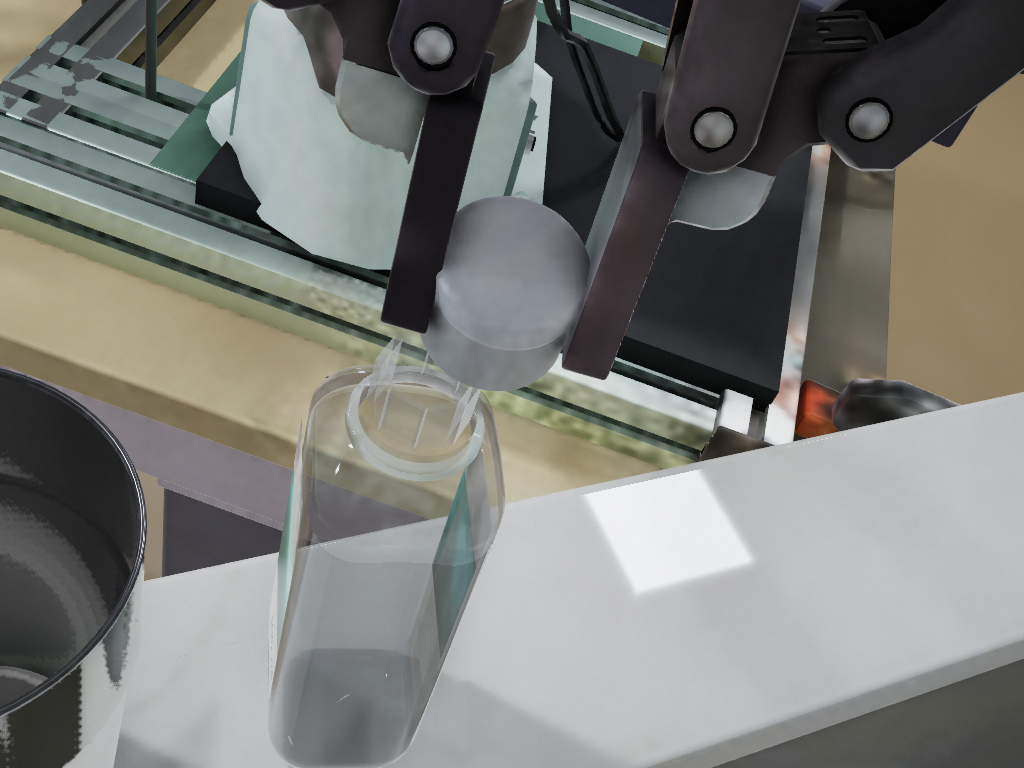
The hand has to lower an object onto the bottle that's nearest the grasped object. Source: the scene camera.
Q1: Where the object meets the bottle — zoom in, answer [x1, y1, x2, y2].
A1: [330, 210, 640, 520]
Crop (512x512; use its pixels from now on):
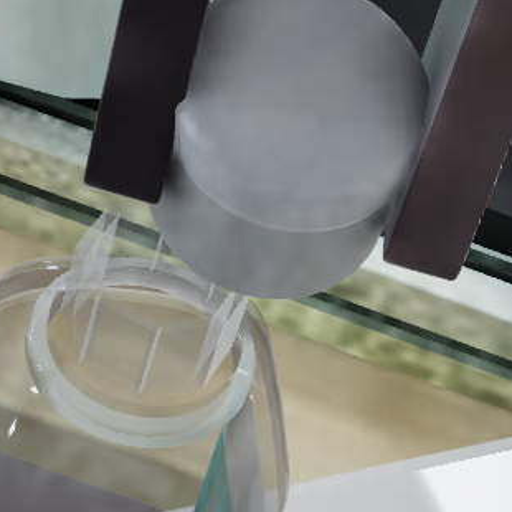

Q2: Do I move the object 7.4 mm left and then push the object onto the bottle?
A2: No. Swing the object's upper end 15 deg farther from the camera, pivoting on its lower end. Then make that move, and push it straight on.

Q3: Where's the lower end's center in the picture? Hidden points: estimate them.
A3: [266, 192]

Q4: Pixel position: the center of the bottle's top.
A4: [165, 263]

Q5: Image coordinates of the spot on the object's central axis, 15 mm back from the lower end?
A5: [296, 108]

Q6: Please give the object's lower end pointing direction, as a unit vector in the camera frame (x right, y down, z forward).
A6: [-0.19, 0.45, 0.87]

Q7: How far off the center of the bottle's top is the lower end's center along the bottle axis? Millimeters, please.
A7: 14.1 mm

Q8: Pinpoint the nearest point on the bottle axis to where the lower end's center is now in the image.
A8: [192, 165]

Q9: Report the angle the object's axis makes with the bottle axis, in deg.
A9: 15 deg
